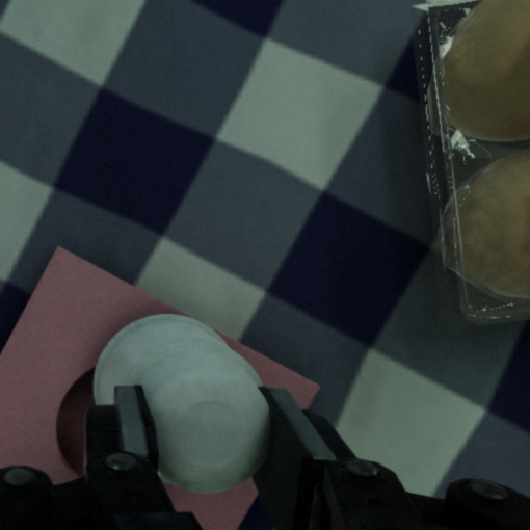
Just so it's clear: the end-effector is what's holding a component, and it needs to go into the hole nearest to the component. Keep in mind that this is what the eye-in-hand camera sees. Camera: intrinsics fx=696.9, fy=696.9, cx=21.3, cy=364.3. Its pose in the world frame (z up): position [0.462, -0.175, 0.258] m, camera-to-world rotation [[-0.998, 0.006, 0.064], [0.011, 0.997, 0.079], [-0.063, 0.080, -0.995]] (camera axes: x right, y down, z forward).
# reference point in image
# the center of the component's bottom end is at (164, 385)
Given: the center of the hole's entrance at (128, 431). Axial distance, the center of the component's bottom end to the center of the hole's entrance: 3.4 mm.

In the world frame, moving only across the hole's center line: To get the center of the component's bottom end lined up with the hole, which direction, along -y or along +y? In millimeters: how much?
+y, 15 mm
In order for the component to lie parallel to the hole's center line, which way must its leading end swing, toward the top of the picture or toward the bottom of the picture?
Down
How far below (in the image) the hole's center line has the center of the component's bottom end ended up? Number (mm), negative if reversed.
-15
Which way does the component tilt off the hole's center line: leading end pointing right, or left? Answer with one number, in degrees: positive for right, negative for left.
+0.1
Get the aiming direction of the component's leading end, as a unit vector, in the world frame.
[0.00, -0.04, -1.00]
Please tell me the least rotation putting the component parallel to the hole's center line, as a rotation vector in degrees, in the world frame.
[2, 0, 0]
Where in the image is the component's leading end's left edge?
(93, 385)
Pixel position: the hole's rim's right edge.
(202, 431)
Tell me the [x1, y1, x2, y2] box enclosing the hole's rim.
[55, 358, 202, 502]
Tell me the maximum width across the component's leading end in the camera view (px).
145 px
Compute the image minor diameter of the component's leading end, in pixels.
140 px
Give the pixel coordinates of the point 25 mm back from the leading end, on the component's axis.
(177, 398)
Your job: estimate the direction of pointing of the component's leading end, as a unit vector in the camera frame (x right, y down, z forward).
[0.07, -0.12, 0.99]
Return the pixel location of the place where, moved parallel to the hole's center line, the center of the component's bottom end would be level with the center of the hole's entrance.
(163, 384)
